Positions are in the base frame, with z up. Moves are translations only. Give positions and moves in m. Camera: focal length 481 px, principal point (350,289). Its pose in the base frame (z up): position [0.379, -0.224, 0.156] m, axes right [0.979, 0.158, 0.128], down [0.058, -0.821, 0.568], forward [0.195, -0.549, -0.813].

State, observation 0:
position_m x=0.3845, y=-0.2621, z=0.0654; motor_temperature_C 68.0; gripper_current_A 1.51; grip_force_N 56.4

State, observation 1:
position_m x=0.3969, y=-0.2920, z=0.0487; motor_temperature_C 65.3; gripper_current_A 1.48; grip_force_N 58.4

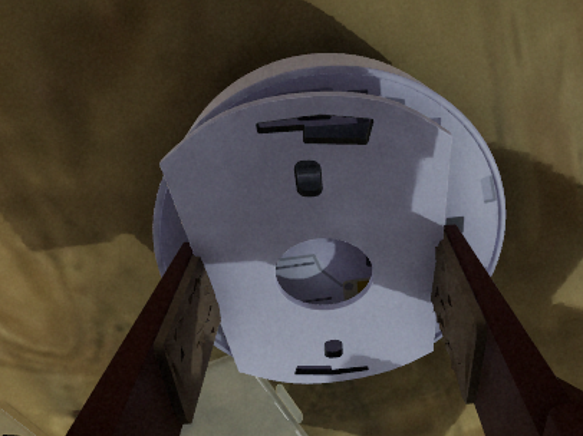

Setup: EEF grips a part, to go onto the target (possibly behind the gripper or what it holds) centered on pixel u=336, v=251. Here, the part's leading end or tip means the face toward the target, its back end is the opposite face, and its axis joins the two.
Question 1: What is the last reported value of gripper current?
1.48 A

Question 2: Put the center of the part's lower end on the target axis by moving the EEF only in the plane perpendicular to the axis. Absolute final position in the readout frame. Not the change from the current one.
x=0.4017, y=-0.2919, z=0.0487
